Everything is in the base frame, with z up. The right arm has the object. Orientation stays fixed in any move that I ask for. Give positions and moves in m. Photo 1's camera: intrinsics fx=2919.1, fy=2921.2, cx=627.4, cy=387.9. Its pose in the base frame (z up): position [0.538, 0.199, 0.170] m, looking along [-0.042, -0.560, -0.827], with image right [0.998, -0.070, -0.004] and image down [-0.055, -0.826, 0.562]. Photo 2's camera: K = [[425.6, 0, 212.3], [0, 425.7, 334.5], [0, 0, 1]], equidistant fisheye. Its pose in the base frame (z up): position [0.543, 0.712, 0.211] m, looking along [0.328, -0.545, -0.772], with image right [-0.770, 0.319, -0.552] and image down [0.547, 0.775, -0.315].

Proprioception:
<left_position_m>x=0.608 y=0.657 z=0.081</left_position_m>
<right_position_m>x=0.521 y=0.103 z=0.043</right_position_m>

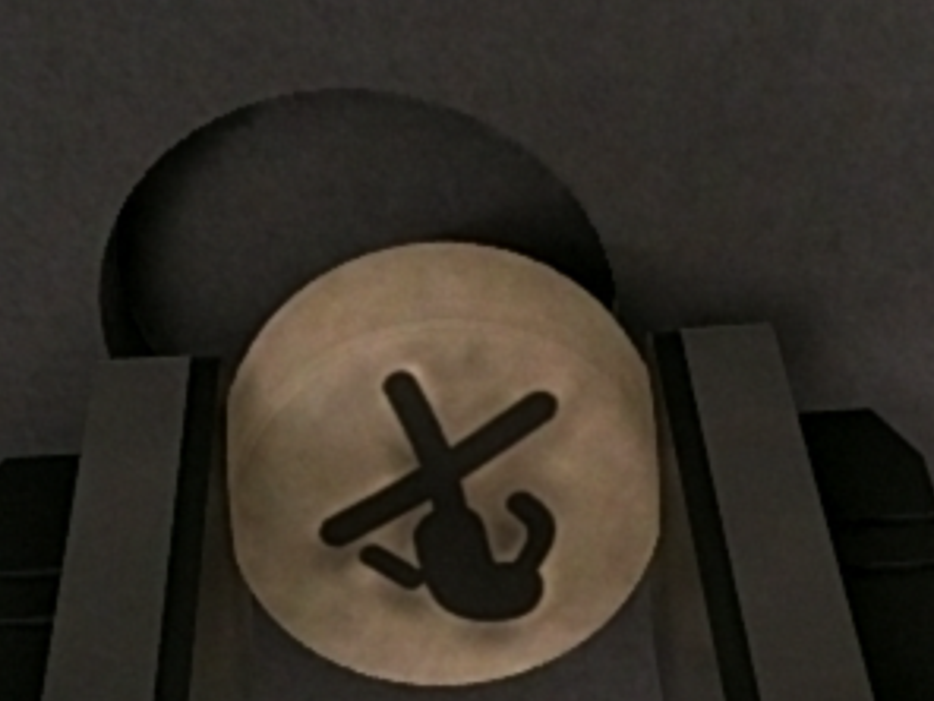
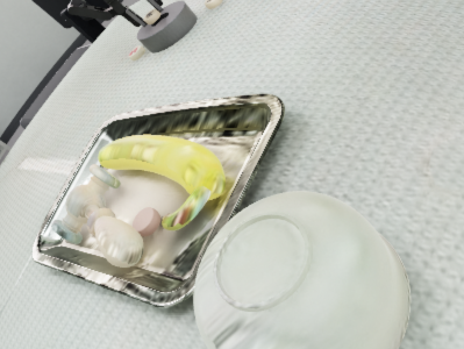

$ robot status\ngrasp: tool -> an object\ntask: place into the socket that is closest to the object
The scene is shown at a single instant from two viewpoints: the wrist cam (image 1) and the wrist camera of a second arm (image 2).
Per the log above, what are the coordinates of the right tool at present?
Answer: x=0.521 y=0.103 z=0.043
